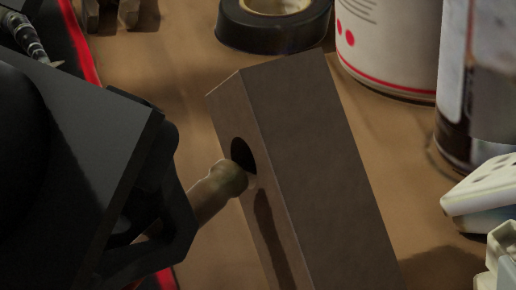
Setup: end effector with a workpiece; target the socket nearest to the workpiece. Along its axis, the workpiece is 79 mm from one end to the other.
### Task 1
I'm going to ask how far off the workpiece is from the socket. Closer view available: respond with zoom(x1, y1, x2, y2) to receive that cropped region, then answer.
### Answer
zoom(140, 100, 280, 240)
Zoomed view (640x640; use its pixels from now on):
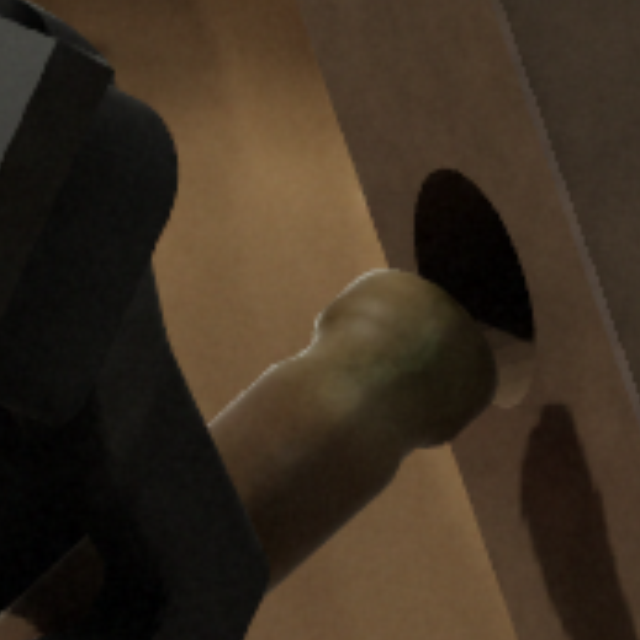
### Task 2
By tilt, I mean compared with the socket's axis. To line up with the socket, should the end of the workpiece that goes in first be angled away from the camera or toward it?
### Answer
toward
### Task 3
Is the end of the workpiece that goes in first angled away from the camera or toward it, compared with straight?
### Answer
away
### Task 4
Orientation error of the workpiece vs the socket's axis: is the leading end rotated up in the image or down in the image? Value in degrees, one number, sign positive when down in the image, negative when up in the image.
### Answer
-23
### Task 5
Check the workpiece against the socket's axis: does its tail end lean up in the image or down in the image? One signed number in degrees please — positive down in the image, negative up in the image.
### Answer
23
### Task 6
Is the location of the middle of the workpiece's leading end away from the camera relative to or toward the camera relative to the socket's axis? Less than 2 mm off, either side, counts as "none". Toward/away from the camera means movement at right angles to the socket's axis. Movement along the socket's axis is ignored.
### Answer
toward
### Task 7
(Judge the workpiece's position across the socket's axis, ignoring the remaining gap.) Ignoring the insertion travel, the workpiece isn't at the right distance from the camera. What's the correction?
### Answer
Move it farther from the camera.
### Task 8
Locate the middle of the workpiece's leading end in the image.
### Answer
x=431, y=334
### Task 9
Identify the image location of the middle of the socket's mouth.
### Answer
x=473, y=287
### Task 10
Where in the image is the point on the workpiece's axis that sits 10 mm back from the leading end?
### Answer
x=351, y=413
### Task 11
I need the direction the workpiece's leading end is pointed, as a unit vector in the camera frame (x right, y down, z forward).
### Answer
[0.58, -0.58, 0.57]
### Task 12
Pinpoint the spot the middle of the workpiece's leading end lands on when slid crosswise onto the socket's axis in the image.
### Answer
x=404, y=309
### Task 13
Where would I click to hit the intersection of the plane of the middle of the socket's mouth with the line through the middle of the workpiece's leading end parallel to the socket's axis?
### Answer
x=500, y=313
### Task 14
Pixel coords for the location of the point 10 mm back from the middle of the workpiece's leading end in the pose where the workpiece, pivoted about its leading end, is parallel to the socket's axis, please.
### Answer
x=312, y=371
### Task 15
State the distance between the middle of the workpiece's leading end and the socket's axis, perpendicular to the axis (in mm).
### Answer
4.4
